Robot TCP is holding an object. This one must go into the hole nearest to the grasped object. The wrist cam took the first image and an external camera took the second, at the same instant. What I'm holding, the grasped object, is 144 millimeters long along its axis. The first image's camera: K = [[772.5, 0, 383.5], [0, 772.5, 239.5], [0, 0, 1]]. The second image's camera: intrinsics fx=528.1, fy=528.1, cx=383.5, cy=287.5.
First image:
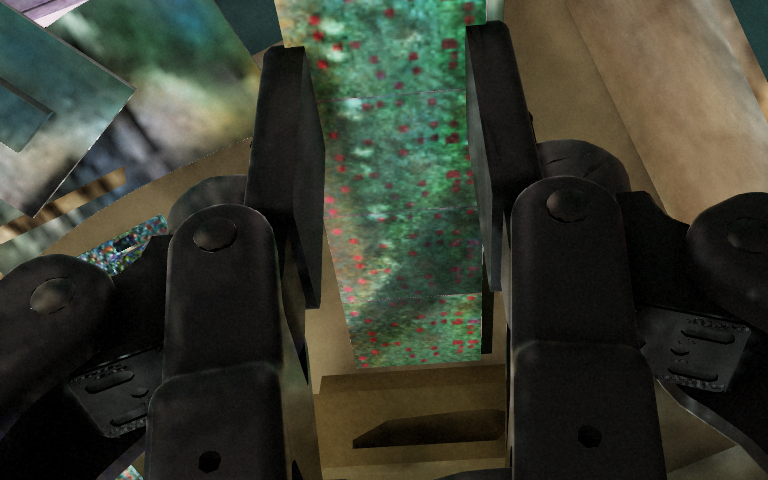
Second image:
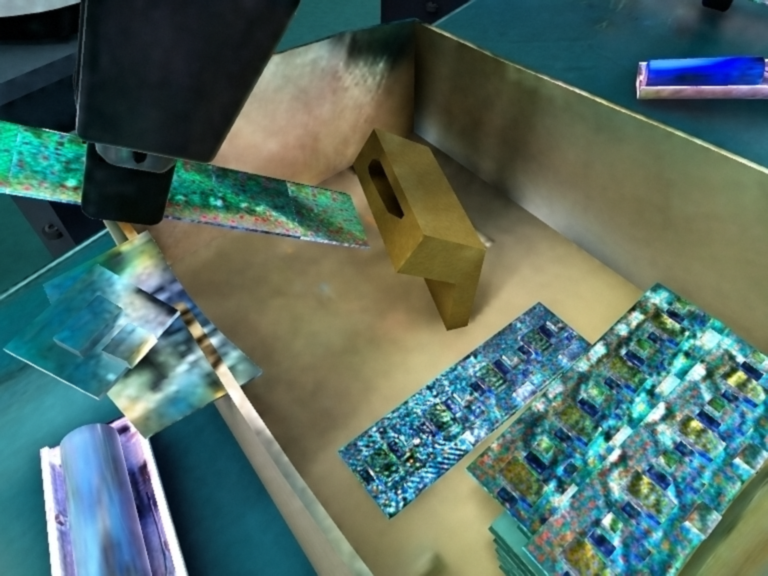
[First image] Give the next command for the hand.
Tilt the object's back end 3° toward the viewer, pivoting on its leading end. Shift the object 17.3 mm toward the viewer. Then guide it straight in.
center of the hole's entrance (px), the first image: (430, 428)
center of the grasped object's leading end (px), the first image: (424, 357)
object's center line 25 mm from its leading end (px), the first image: (418, 299)
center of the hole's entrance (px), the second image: (384, 190)
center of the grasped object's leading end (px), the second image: (356, 220)
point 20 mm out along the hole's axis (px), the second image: (339, 177)
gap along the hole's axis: 3.1 mm
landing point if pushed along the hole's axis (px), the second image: (363, 222)
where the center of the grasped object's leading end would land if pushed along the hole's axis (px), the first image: (424, 363)
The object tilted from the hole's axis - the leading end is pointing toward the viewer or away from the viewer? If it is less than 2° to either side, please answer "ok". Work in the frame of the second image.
ok
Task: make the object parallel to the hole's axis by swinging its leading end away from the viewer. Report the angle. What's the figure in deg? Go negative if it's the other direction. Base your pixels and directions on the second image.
+1
